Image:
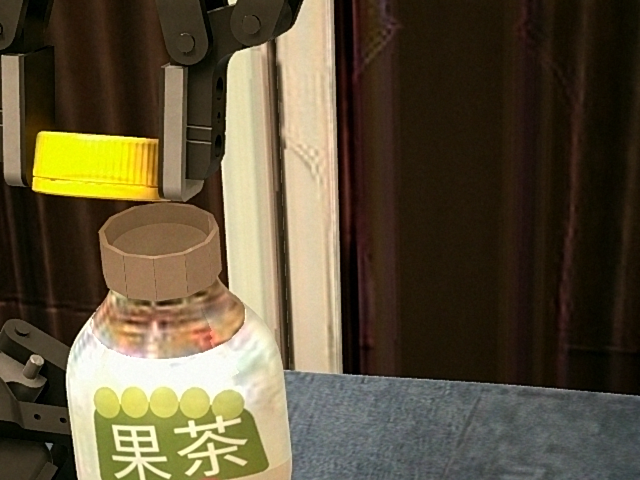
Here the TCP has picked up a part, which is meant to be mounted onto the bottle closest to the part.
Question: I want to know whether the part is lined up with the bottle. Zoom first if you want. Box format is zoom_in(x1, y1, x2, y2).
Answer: zoom_in(0, 30, 350, 380)
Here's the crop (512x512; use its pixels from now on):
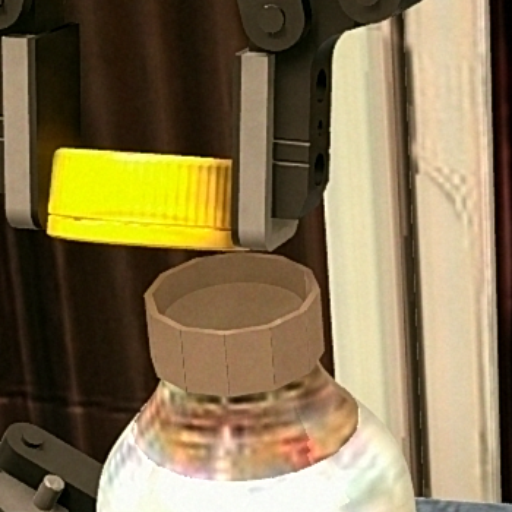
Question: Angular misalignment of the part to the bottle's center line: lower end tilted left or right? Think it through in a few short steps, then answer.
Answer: Lower end at x=150, y=242
10 mm back along its center line: x=153, y=190
If it were straight, that would be at x=145, y=195
The difference has a component of 8.4 px right
At about 5.27 px/mm, that's 8.4 / 5.27 = 1.6 mm
Its top leans asin(1.6 / 10) = 9° that way, so its lower end points left
Answer: Left
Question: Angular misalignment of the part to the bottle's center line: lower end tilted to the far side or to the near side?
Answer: Near side
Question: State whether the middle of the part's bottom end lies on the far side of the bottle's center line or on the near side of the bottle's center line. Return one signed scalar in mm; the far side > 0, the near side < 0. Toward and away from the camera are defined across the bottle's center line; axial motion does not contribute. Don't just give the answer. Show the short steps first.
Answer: Lower end at x=150, y=242, bottle at x=232, y=292
Gap along the axis ≈ 9.7 mm
Pushed straight on, it lands at x=154, y=287
Its miss has a component of 11.9 px to the far side
Scale that way ≈ 2.4 px/mm
Offset = 11.9 / 2.4 = 5.0 mm
Answer: 5.0
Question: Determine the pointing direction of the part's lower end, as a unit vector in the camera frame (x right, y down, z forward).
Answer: [-0.07, 1.00, 0.06]
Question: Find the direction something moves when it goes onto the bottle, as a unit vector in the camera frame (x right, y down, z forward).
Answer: [0.04, 0.88, 0.48]
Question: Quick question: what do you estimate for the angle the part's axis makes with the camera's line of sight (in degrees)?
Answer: 88 deg
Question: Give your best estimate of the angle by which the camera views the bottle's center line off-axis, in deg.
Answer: 62 deg
